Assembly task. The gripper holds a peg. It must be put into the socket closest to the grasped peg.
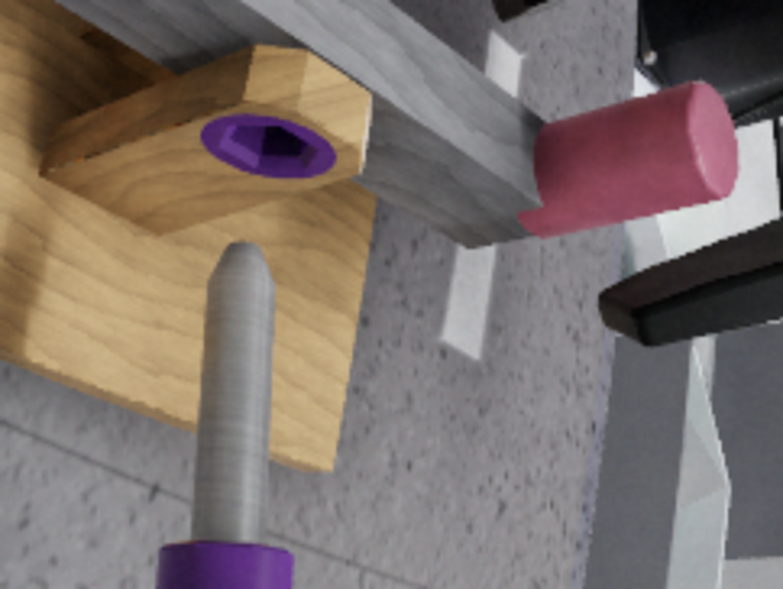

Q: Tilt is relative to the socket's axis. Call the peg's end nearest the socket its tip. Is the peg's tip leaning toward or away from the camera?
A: It's leaning away from the camera.

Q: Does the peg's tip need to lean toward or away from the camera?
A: It needs to lean toward the camera.

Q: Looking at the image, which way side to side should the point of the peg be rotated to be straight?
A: Right

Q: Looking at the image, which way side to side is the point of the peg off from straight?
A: Left
